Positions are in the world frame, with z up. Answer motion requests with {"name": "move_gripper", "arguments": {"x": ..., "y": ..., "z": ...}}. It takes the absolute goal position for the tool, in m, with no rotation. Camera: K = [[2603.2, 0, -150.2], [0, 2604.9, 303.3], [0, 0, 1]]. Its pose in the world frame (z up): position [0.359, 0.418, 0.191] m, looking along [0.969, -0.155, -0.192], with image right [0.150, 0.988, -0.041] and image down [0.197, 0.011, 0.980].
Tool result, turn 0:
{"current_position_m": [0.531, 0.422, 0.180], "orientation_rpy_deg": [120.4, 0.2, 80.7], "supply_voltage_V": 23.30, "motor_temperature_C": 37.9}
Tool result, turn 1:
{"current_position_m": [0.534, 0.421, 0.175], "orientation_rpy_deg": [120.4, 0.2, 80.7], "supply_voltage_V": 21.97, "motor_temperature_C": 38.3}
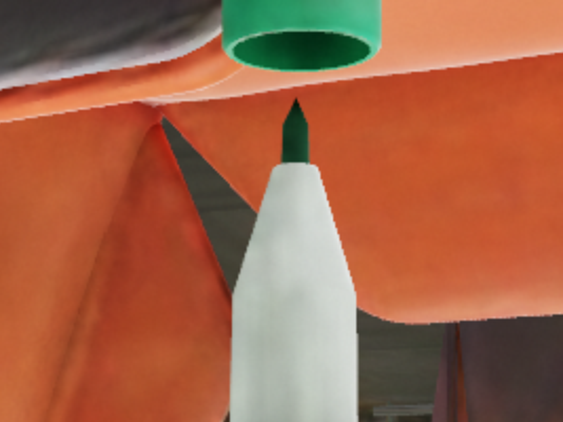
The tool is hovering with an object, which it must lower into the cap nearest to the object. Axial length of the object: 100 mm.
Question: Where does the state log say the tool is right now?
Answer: [0.534, 0.421, 0.175]

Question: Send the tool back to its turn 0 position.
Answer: {"name": "move_gripper", "arguments": {"x": 0.531, "y": 0.422, "z": 0.180}}

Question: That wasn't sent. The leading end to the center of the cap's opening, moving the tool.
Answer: {"name": "move_gripper", "arguments": {"x": 0.532, "y": 0.421, "z": 0.172}}
